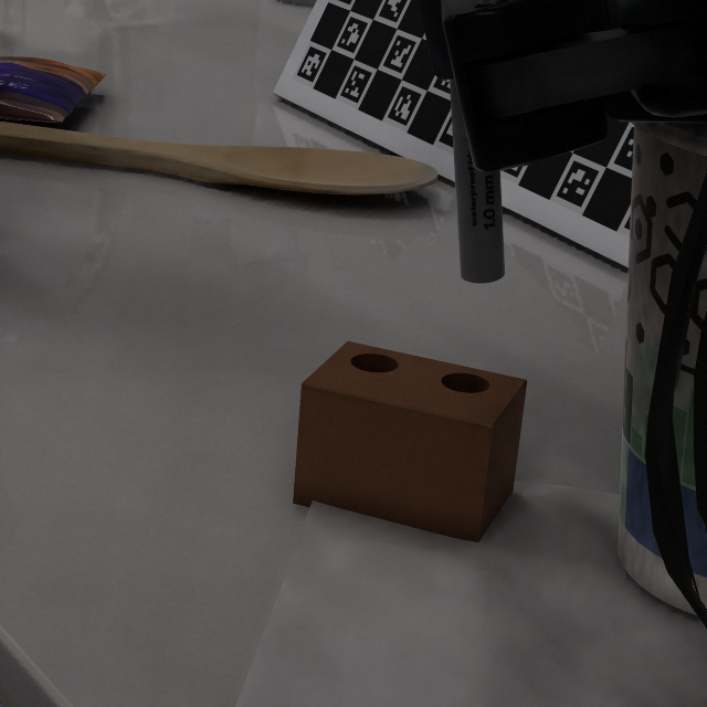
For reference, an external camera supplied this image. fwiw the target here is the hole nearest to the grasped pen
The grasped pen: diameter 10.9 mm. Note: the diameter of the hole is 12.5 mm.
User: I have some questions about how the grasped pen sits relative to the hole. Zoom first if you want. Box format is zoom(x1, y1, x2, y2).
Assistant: zoom(350, 140, 660, 450)
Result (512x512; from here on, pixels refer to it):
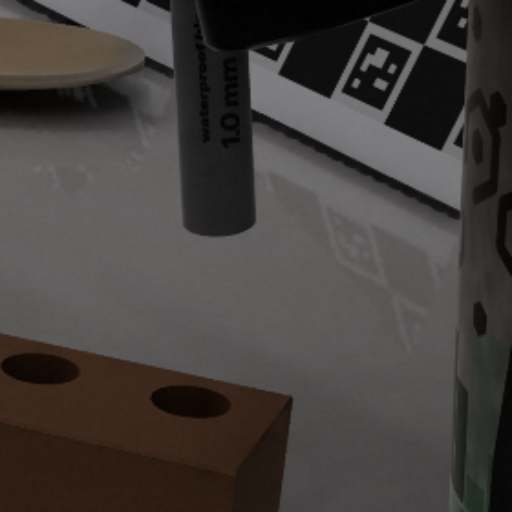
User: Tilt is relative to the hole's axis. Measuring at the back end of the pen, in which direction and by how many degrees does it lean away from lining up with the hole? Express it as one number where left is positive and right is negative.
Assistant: +9°
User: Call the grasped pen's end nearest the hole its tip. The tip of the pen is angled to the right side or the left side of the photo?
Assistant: It is angled to the right side.
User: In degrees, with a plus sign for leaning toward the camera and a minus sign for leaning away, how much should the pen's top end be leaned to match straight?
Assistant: -7°
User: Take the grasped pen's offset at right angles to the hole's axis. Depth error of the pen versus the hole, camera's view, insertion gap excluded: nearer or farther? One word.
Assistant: nearer
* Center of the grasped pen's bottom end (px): [219, 220]
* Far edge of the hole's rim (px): [192, 385]
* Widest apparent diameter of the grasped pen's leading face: 74 px
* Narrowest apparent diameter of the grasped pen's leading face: 32 px
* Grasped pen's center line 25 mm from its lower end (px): [211, 64]
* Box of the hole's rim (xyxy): [150, 385, 231, 418]
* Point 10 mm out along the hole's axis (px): [197, 341]
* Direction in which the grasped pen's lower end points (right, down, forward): [0.08, 0.88, 0.48]
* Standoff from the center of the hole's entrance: 31.3 mm
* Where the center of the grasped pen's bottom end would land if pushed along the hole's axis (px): [197, 413]
